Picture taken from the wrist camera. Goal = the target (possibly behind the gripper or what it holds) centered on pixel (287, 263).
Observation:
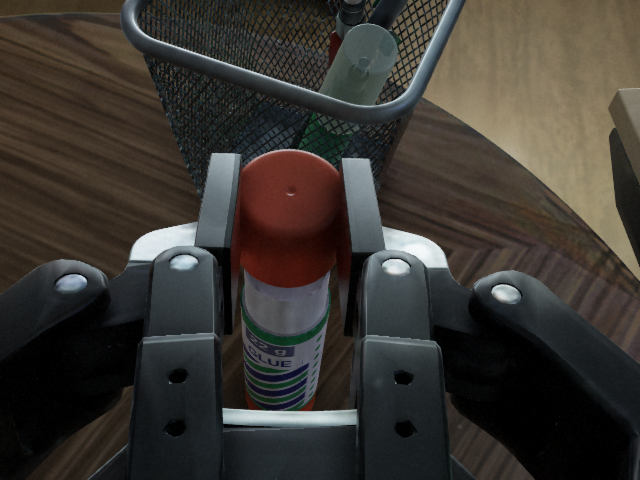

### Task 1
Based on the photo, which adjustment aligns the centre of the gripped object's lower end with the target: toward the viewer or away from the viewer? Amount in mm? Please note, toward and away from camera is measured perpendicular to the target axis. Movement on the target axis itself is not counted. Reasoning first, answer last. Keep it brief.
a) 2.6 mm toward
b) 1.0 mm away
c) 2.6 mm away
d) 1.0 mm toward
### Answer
Bottom at (287, 242), target at (287, 263)
Gap along the axis ≈ 14.4 mm
Pushed straight on, it lands at (285, 271)
Its miss has a component of 8.5 px toward the viewer
Scale that way ≈ 3.23 px/mm
Offset = 8.5 / 3.23 = 2.6 mm
Answer: c
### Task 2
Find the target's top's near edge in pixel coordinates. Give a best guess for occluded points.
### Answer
(285, 301)
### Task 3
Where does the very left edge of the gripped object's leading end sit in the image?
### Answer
(234, 239)
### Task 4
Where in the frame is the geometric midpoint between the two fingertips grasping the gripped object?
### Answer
(290, 192)
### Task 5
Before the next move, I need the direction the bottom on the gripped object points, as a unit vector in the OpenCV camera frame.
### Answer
[-0.07, 0.54, 0.84]
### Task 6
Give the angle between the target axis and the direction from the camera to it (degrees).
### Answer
31
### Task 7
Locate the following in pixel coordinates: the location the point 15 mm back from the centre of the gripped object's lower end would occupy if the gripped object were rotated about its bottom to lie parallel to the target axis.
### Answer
(289, 207)
